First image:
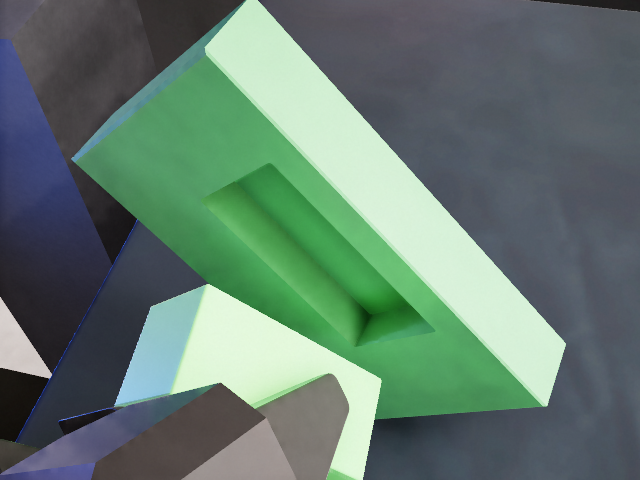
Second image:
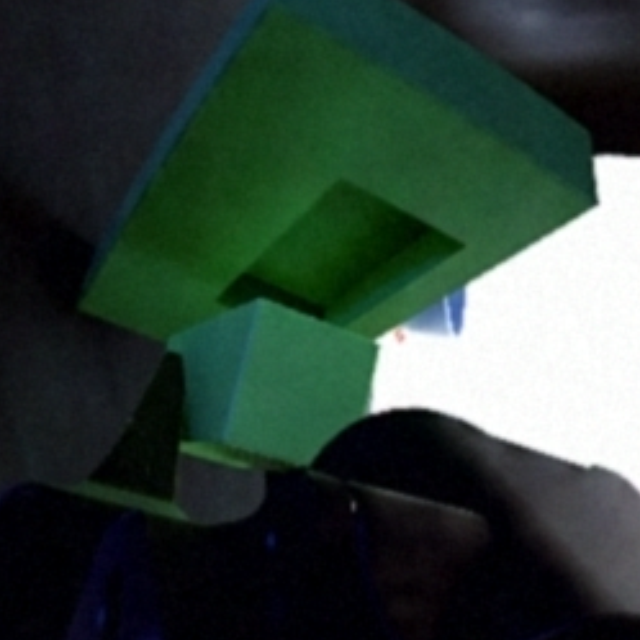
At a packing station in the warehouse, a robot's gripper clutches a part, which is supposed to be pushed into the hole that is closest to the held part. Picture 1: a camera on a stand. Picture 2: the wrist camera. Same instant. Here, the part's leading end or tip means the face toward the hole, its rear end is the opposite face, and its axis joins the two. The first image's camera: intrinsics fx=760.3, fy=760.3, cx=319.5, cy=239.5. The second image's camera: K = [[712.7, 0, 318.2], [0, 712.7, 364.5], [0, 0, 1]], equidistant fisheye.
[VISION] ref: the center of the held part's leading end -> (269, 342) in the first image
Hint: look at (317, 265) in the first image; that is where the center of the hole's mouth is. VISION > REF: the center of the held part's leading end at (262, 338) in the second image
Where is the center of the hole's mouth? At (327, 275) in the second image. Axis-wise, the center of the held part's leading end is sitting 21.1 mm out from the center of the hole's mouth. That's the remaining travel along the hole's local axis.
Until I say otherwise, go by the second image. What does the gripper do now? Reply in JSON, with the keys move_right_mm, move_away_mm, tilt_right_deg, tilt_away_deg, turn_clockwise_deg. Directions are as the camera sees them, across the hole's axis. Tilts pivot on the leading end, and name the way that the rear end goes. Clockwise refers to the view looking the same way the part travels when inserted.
{"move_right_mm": 12.8, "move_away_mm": 0.4, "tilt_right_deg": 4, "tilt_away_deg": -14, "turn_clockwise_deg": -1}
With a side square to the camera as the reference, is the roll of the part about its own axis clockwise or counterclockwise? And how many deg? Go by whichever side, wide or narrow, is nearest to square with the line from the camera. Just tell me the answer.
Clockwise, 21 degrees
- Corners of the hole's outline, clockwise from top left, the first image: (199, 200), (270, 161), (436, 331), (354, 347)
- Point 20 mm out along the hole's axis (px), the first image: (284, 322)
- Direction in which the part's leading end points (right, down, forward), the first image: [0.22, -0.84, 0.49]
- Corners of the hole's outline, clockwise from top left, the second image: (213, 301), (340, 177), (467, 245), (318, 344)
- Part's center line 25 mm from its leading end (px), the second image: (235, 442)
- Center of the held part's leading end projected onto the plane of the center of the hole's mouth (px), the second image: (277, 265)
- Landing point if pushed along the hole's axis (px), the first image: (303, 284)
